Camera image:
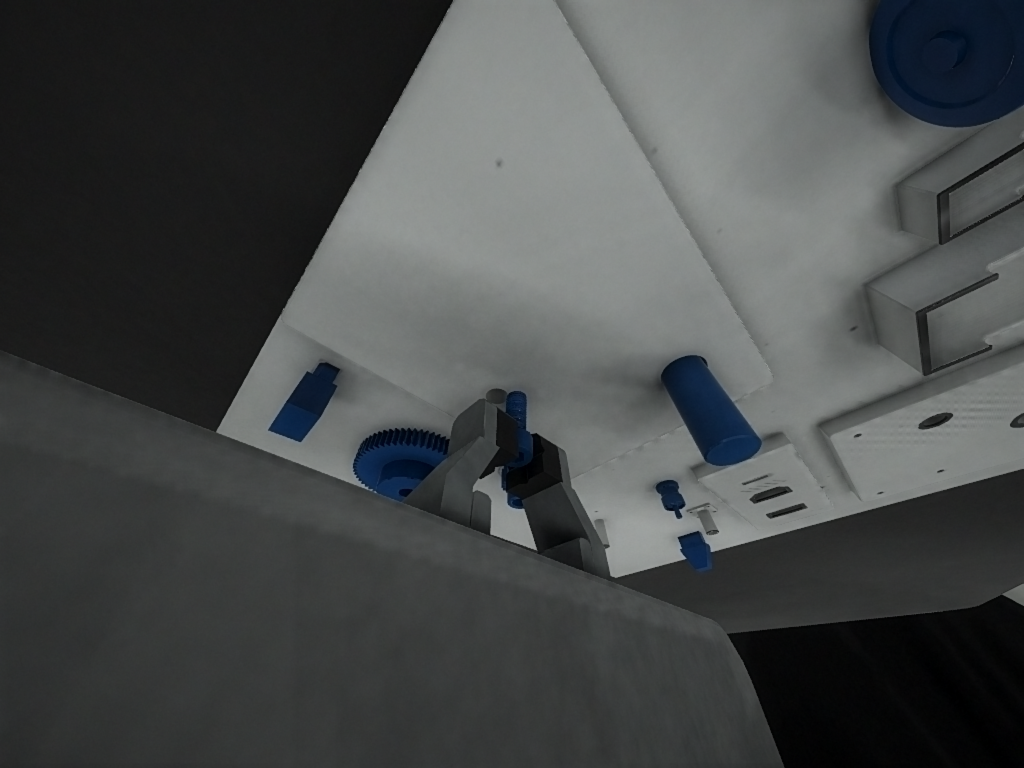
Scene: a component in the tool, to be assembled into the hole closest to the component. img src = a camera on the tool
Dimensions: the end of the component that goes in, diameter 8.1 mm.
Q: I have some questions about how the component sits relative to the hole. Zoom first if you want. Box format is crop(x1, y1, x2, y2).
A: crop(450, 360, 560, 470)
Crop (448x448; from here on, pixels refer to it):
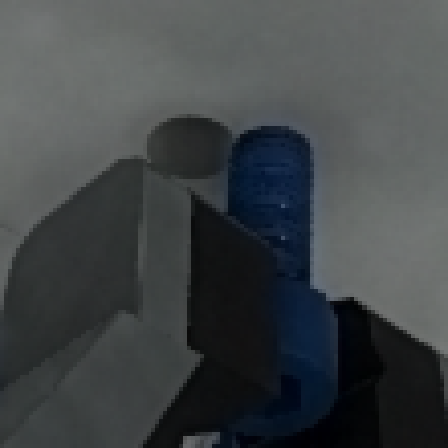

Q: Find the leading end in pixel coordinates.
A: (271, 153)

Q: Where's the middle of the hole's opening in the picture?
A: (191, 149)

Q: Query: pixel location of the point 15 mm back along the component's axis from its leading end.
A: (266, 271)

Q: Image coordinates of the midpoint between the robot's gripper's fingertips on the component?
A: (251, 285)

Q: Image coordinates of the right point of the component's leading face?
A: (313, 155)

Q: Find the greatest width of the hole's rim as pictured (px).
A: 90 px

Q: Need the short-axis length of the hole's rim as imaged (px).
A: 62 px

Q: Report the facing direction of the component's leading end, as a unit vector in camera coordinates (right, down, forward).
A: [0.04, -0.68, 0.73]

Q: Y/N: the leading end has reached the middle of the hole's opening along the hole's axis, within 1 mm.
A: Yes

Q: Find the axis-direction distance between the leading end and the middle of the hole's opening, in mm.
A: 1 mm

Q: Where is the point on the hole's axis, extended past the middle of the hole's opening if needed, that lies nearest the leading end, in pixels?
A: (191, 156)

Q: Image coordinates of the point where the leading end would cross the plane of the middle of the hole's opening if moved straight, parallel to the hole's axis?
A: (271, 147)

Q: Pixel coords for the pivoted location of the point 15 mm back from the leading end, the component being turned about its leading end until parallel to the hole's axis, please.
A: (276, 272)

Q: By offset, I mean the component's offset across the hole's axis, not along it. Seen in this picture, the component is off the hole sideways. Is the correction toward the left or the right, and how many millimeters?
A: Toward the left, 8 mm

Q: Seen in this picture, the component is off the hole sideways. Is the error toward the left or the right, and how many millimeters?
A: Toward the right, 8 mm

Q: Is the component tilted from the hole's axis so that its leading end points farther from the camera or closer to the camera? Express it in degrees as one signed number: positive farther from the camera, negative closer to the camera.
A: 1

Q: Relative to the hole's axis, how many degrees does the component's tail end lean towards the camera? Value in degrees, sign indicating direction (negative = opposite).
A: 1

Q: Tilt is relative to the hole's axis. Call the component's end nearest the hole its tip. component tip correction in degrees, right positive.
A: -4

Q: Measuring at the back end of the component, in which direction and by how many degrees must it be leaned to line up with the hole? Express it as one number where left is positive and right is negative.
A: -4°

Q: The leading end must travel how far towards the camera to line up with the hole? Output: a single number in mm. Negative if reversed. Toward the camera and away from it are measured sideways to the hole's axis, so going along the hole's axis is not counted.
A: 0
